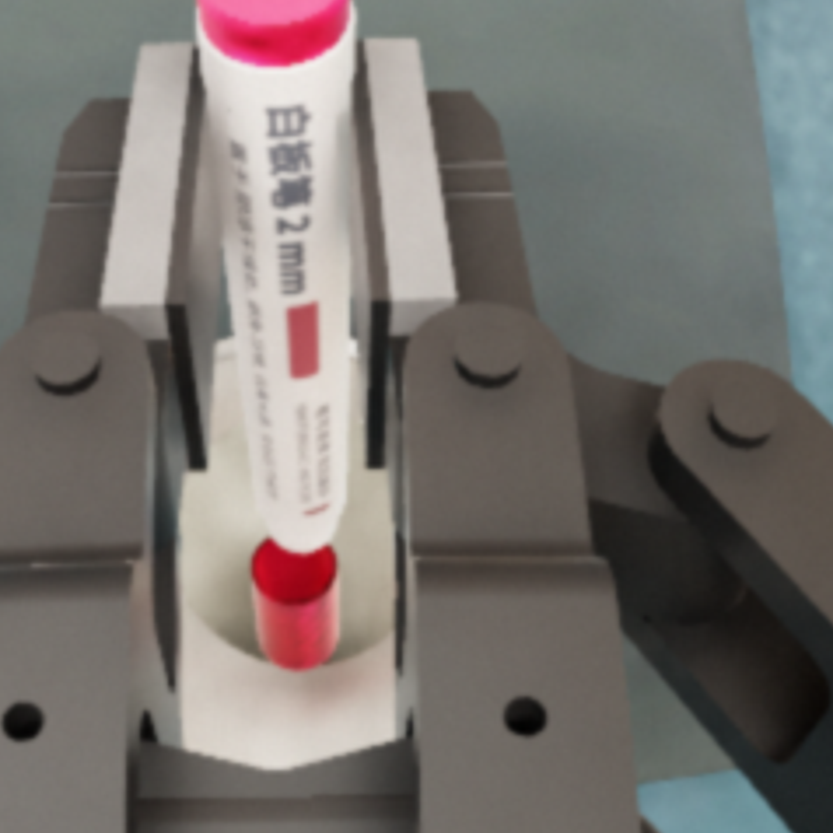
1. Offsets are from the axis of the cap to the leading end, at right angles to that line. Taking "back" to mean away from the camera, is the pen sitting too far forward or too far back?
too far back
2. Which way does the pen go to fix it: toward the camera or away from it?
Toward the camera, 2 mm.
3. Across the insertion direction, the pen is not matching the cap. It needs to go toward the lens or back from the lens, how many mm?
Toward the lens, 2 mm.
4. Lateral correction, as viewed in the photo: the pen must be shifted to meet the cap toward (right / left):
Left
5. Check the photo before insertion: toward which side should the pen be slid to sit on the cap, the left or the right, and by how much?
The left, 2 mm
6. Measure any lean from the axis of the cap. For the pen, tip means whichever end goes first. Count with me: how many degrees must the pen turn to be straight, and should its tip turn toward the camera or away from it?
7 degrees, toward the camera.
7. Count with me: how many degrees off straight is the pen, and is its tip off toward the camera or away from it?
7 degrees, away from the camera.
